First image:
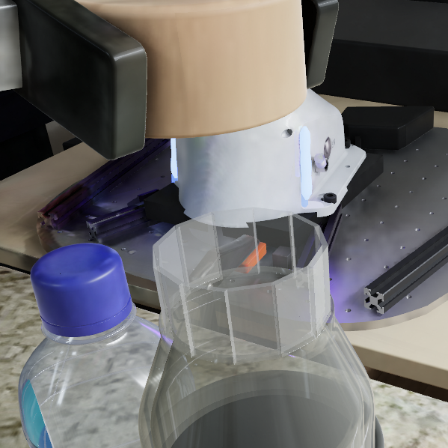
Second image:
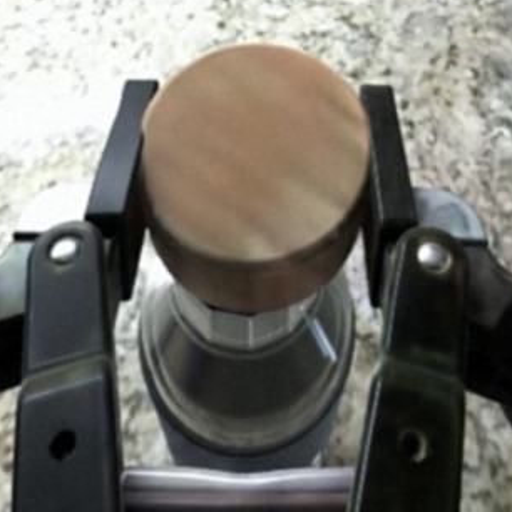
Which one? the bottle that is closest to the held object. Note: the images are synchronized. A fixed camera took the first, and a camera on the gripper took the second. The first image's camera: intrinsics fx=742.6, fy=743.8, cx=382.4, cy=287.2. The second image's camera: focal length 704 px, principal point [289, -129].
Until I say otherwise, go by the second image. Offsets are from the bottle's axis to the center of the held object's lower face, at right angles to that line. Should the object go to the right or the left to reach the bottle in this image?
The left

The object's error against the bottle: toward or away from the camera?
Toward
